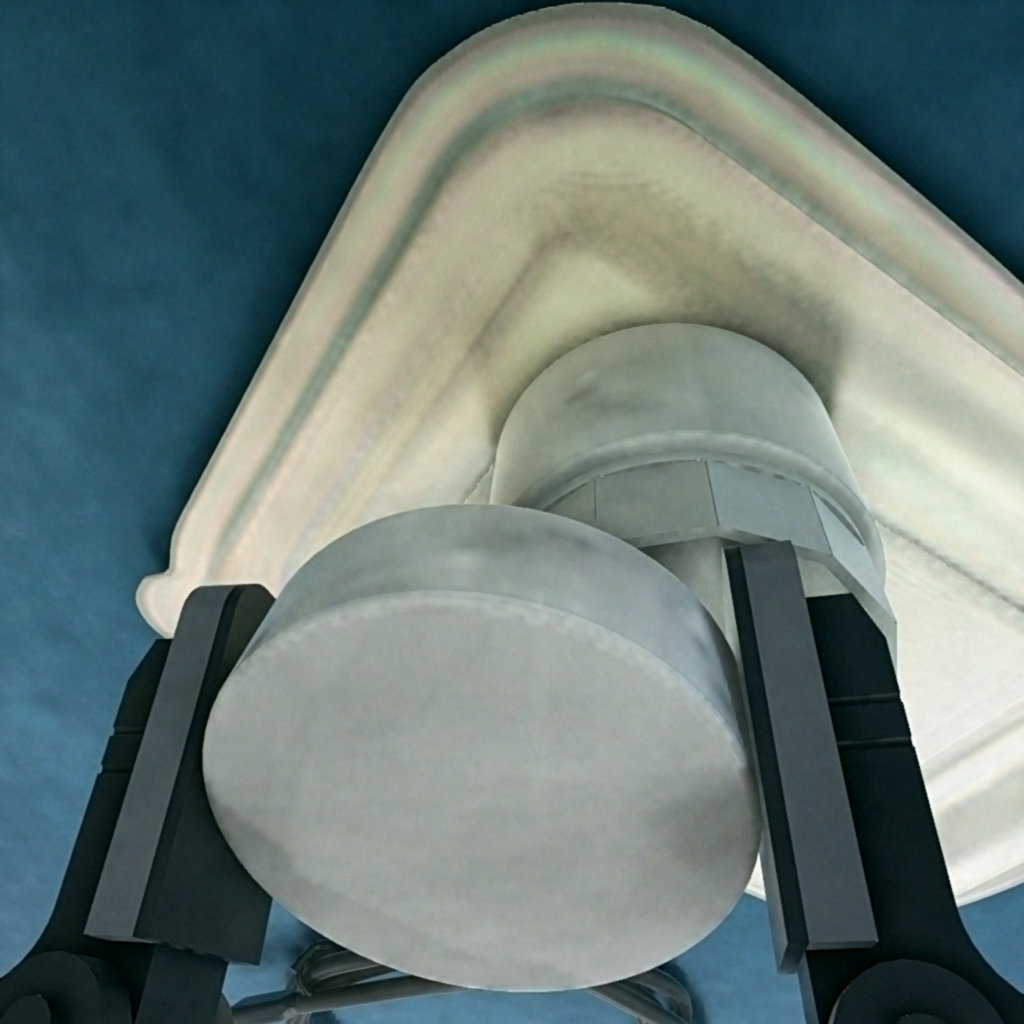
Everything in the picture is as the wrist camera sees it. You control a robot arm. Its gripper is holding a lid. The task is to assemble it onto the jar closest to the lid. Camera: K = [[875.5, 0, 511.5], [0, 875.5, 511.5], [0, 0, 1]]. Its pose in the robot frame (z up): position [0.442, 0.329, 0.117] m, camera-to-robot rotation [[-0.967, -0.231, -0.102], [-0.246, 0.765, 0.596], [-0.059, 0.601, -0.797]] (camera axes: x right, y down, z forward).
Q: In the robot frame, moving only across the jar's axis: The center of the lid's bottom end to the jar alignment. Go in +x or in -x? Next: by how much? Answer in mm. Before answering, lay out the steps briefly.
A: Move right ≈ 21.6 mm, along [-0.95, -0.31, 0.00]
Move away from the camera ≈ 2.8 mm, along [-0.31, 0.95, 0.00]
x: 21.6 × -0.95 + 2.8 × -0.31 = -21.4 mm
So: -x, 21.4 mm

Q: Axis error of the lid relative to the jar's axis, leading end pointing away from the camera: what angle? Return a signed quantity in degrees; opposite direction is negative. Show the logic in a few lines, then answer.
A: If it were straight, the lid would be seen about 50° from end-on
It's seen about 44° from end-on
Its back end leans 50 - 44 = 6° toward the camera, so its leading end points away from the camera
So: +6

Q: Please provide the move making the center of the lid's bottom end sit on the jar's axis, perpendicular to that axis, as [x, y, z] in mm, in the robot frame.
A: [-21.4, -4.1, 0.0]

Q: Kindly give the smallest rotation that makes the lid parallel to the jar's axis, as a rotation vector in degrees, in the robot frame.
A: [-5, -6, 0]

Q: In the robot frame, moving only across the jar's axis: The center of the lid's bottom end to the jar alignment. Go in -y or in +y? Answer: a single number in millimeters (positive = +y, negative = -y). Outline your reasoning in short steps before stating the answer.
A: Move right ≈ 21.6 mm, along [-0.95, -0.31, 0.00]
Move away from the camera ≈ 2.8 mm, along [-0.31, 0.95, 0.00]
y: 21.6 × -0.31 + 2.8 × 0.95 = -4.0 mm
So: -4.0

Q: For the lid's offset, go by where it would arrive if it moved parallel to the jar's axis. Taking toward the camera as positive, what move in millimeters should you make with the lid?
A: -2.8 mm

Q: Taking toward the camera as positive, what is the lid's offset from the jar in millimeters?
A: 2.8 mm

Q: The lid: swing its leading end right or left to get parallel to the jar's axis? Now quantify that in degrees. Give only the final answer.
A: Left, 4 degrees

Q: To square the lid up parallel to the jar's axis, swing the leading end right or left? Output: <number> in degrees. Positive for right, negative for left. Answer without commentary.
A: -4
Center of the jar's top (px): [687, 687]
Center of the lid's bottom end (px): [496, 710]
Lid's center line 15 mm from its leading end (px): [473, 819]
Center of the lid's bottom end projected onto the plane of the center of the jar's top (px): [500, 671]
